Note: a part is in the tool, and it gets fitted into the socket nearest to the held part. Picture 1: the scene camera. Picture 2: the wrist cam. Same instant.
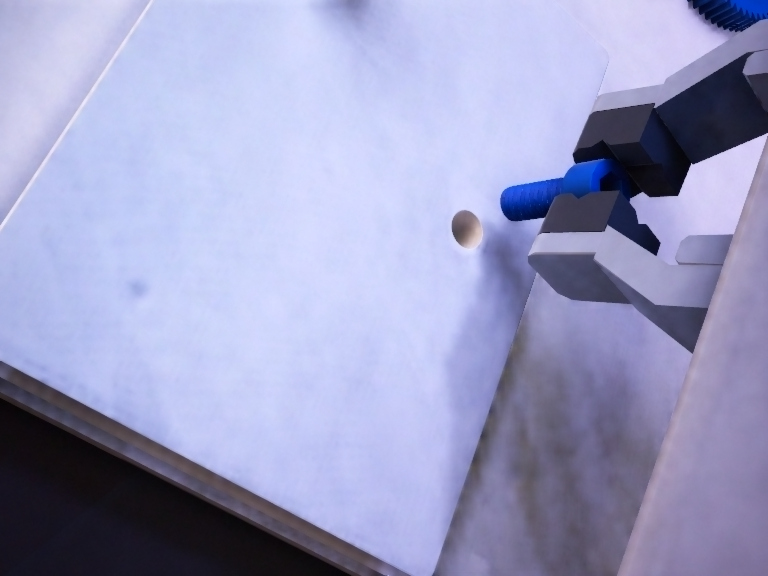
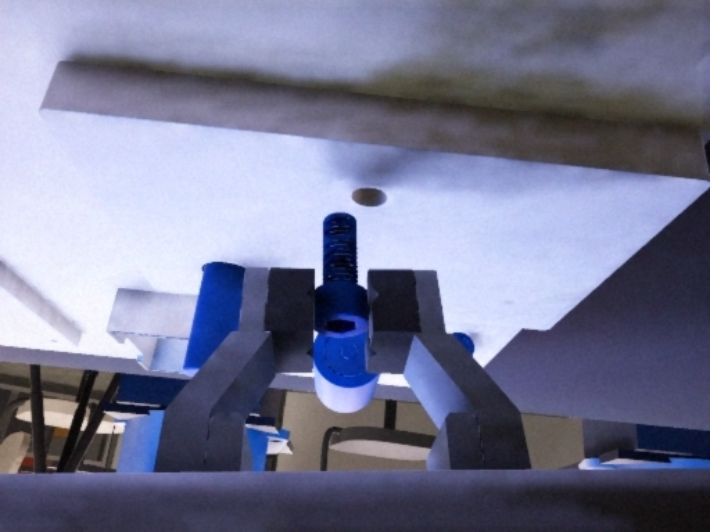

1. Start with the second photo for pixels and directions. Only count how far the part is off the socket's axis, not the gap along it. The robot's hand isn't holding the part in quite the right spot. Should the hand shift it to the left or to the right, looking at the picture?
It should shift it to the right.

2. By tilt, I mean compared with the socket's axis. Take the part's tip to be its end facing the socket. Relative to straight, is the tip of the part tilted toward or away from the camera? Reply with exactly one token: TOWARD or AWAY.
AWAY

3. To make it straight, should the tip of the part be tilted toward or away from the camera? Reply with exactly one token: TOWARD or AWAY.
TOWARD

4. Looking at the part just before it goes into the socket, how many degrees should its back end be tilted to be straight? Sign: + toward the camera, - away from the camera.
-6.7°

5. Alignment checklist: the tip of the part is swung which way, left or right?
left

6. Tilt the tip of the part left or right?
Right

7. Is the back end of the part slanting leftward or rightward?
It slants rightward.

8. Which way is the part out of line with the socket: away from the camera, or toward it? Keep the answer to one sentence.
It is out of line toward the camera.

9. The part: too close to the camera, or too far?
Too close
